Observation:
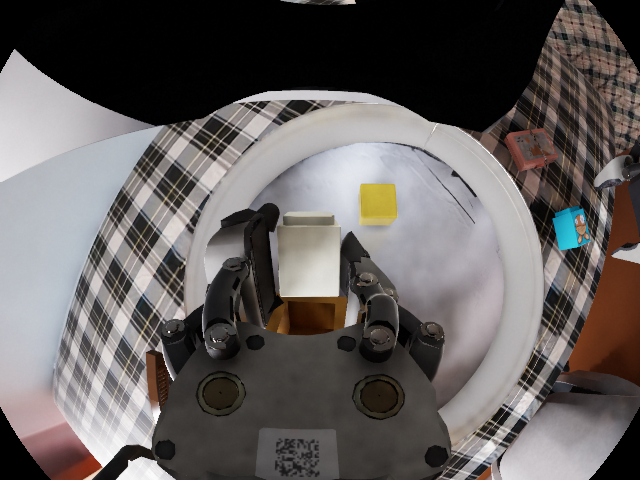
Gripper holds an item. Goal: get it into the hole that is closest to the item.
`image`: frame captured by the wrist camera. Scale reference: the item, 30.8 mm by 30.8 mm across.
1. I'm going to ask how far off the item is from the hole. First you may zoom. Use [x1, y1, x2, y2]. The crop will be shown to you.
[160, 160, 380, 380]
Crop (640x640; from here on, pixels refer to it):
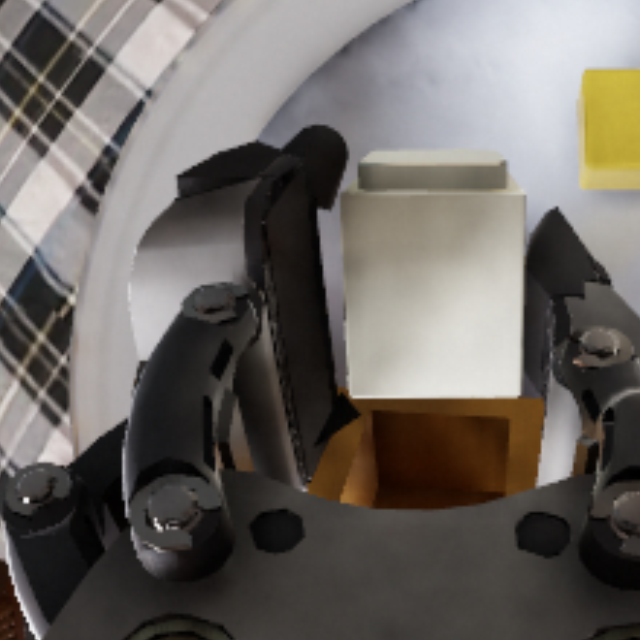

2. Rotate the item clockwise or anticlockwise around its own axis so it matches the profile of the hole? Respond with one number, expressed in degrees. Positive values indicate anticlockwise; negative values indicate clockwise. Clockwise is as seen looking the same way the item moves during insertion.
-7

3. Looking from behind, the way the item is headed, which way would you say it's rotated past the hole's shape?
Counterclockwise.

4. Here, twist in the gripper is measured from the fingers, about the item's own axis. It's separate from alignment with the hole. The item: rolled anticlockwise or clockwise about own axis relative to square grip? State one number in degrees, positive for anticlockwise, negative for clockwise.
0

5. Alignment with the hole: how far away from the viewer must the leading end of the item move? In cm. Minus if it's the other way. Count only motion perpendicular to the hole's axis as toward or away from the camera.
0.05

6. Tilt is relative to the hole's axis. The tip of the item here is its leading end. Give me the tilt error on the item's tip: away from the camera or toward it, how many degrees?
Toward the camera, 13°

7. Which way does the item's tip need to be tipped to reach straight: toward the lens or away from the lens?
Away from the lens, by 13°.
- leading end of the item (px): x=435, y=366
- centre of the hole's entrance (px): x=430, y=460
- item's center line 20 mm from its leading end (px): x=434, y=267
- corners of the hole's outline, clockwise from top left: x=370, y=409, x=510, y=417, x=502, y=520, x=337, y=508
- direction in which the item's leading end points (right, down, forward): [0.00, 0.98, 0.20]
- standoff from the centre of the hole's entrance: 2.55 cm
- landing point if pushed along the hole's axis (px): x=439, y=462
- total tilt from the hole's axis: 13°
